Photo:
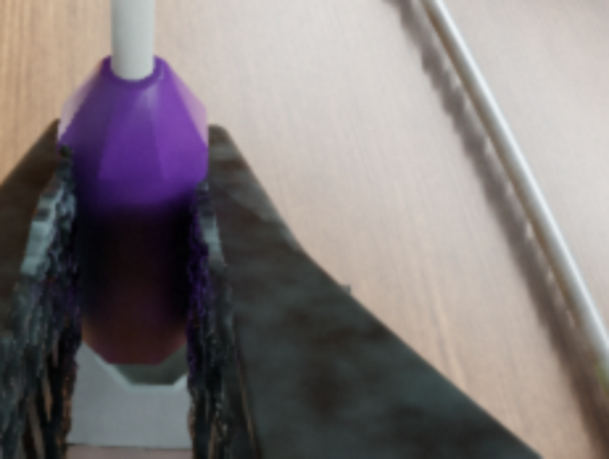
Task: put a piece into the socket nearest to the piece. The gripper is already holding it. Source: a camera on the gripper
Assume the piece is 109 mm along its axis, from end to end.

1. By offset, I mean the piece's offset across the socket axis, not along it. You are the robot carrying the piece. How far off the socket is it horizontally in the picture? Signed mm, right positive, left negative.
-4.5 mm
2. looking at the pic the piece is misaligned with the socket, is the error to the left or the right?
to the left
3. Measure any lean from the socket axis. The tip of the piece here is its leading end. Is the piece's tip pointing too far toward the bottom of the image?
Yes
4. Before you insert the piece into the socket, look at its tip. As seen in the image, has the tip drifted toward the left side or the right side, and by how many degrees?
The right side, 3 degrees
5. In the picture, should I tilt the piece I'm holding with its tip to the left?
Yes
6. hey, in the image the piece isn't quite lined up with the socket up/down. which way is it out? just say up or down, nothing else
down
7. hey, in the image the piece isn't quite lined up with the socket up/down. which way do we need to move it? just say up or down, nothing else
up
